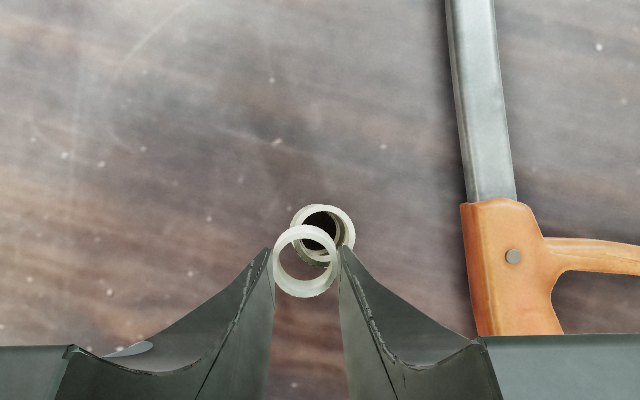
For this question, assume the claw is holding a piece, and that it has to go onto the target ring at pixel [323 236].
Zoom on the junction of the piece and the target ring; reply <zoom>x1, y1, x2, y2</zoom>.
<zoom>230, 150, 390, 310</zoom>
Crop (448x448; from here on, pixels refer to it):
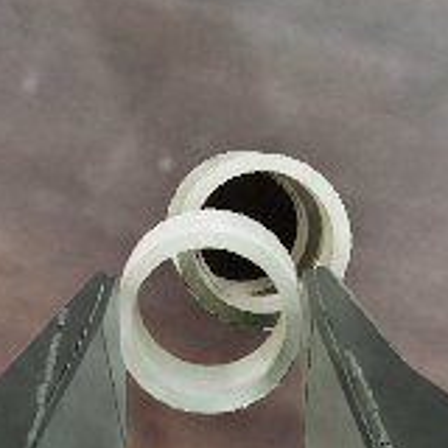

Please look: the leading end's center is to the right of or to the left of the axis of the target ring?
Left

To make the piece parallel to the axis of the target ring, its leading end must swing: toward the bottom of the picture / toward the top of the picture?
Down

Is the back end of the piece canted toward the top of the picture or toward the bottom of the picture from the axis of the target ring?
Down

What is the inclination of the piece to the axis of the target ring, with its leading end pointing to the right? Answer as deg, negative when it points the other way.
0.8

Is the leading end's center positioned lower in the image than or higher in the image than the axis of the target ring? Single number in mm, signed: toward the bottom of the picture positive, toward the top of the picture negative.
6

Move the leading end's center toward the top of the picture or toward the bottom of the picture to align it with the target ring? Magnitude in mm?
Up, 6 mm
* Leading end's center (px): (210,296)
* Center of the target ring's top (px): (263,241)
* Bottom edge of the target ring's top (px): (263,330)
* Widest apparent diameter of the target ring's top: 177 px
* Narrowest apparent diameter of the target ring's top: 173 px
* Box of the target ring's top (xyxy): [176, 154, 350, 328]
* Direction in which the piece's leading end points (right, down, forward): [-0.01, -0.16, 0.99]
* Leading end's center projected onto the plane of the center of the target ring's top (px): (210,294)
